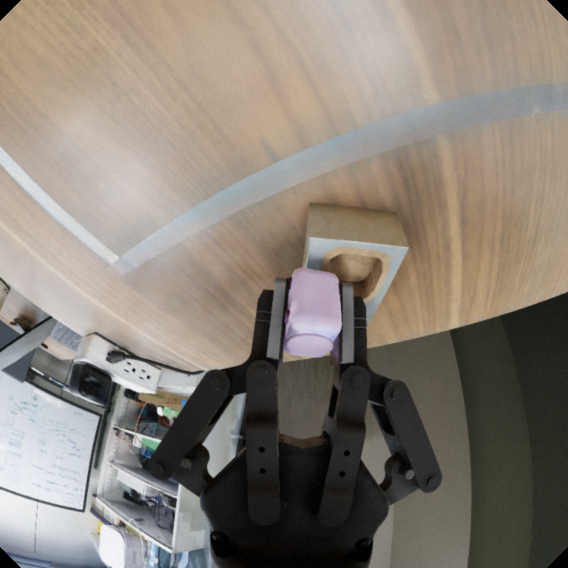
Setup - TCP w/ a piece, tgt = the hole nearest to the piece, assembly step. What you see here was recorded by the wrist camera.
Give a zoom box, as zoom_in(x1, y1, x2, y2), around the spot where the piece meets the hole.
zoom_in(180, 190, 420, 430)
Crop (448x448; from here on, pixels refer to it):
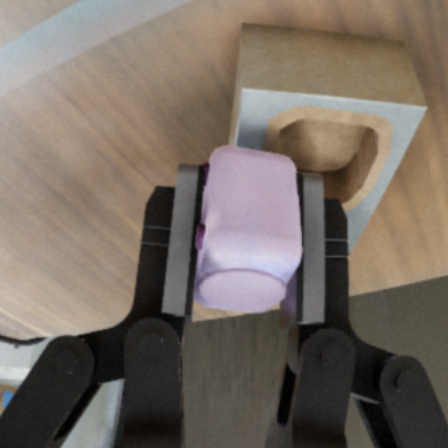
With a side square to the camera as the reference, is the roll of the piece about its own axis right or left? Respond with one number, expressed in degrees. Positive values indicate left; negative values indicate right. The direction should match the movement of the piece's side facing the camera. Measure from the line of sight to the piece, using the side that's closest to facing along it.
-11
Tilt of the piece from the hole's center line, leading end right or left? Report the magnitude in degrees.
0°
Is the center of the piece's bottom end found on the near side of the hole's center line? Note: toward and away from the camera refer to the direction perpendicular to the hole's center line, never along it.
yes
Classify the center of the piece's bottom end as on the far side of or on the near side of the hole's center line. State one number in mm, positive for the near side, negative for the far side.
8
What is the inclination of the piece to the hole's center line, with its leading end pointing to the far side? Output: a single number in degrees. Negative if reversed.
1
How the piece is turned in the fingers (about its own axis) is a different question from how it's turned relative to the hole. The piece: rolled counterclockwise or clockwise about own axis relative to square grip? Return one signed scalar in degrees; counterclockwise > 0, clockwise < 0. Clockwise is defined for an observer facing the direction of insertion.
-6
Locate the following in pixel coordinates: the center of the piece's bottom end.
(244, 182)
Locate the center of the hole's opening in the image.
(322, 167)
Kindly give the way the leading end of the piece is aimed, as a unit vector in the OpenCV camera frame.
[0.07, -0.77, 0.63]
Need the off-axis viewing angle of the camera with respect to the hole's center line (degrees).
51°
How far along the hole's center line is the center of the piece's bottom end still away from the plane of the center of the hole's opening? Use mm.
11 mm
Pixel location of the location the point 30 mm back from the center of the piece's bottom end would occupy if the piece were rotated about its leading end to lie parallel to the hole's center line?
(241, 282)
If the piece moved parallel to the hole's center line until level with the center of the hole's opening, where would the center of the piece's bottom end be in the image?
(244, 152)
